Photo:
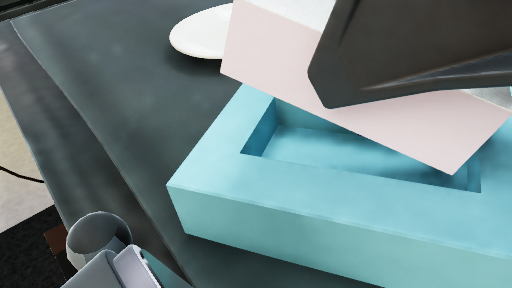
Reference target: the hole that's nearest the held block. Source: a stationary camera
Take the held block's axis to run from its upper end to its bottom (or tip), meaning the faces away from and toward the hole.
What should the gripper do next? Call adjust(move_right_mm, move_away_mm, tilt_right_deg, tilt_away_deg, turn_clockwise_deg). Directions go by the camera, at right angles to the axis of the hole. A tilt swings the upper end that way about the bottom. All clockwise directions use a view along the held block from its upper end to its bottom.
adjust(4.4, -0.8, -22, 3, 0)
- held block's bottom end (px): (344, 90)
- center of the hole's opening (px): (357, 134)
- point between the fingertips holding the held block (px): (331, 57)
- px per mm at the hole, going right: 3.1
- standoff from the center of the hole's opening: 16.8 mm
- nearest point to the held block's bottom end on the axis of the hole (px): (359, 91)
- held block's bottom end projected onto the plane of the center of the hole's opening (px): (343, 132)
